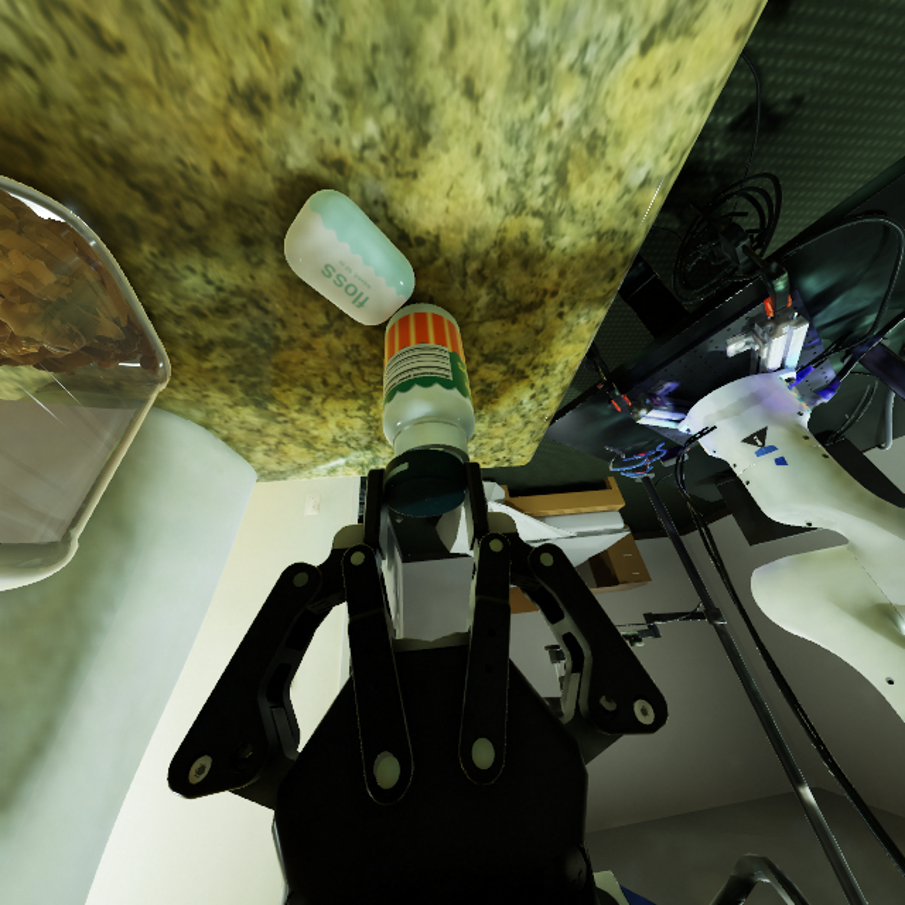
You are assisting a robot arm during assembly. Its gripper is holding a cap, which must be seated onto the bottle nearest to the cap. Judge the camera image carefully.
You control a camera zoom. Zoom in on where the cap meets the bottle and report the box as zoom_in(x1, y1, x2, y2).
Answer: zoom_in(330, 380, 510, 560)
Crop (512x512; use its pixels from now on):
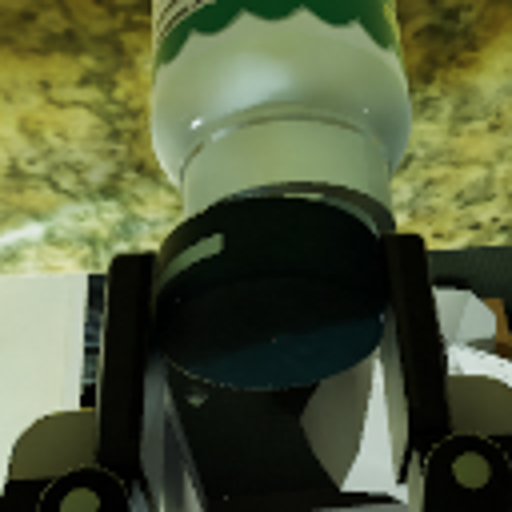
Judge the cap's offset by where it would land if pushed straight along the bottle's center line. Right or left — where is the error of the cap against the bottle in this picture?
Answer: Left
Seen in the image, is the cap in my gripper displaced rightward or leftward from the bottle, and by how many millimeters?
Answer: Leftward, 4.1 mm
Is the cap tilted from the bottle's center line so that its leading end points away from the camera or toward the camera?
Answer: Away
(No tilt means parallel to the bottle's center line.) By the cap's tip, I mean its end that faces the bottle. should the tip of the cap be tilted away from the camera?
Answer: no
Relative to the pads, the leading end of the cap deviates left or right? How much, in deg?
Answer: 0°
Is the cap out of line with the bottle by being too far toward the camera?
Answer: No
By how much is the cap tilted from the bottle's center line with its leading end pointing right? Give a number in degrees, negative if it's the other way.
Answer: 1
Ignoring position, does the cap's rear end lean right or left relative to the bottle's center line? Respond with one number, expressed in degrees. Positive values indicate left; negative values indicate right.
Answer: 1
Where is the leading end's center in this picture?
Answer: (270, 266)
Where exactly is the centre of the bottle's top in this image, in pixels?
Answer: (291, 243)
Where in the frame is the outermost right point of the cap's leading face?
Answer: (382, 258)
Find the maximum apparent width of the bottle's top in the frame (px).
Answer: 213 px
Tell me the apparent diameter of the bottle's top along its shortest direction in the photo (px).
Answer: 108 px
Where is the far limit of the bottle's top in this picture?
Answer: (294, 292)
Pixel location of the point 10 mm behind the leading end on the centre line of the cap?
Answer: (272, 314)
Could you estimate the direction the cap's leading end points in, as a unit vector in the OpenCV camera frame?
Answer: [-0.09, -0.78, 0.62]
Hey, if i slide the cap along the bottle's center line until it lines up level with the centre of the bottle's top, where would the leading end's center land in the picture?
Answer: (269, 251)
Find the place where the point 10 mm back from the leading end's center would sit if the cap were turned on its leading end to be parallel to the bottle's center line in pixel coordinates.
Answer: (273, 317)
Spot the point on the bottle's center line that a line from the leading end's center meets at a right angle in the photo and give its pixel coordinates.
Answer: (292, 258)
